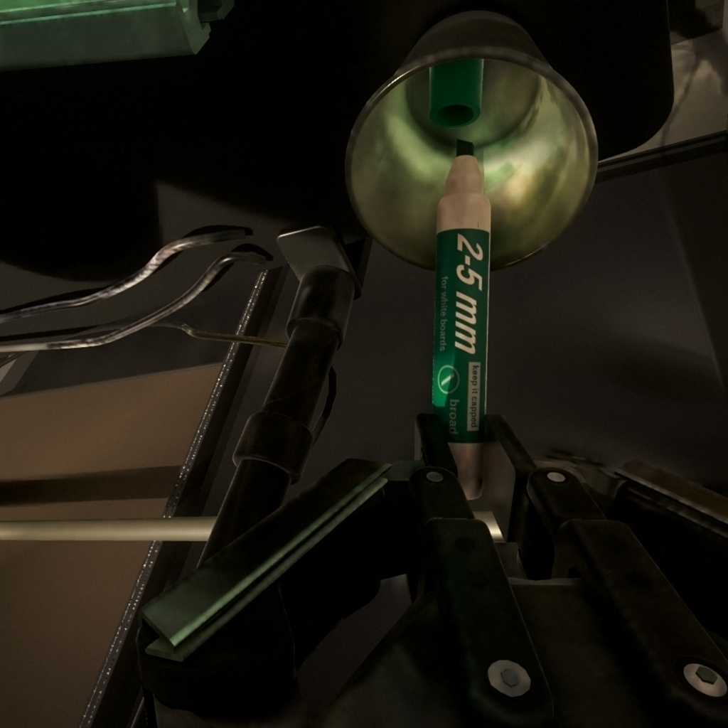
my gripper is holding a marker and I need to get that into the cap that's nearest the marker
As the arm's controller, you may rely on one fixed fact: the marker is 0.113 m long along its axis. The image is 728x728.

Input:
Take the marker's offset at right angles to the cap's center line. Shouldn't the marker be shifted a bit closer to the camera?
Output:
No
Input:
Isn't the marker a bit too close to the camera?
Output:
Yes
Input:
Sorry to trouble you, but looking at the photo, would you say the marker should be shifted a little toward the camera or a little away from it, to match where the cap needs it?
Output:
away
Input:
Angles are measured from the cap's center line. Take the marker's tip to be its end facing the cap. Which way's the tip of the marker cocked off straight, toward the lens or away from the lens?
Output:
Toward
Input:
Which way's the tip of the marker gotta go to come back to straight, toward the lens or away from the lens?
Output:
Away
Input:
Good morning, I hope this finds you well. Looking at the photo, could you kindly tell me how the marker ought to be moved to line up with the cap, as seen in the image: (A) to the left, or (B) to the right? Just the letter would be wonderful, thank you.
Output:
A
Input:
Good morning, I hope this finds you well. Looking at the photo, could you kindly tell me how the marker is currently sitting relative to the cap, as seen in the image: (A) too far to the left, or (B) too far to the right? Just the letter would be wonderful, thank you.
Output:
B
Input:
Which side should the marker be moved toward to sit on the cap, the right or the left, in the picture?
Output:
left
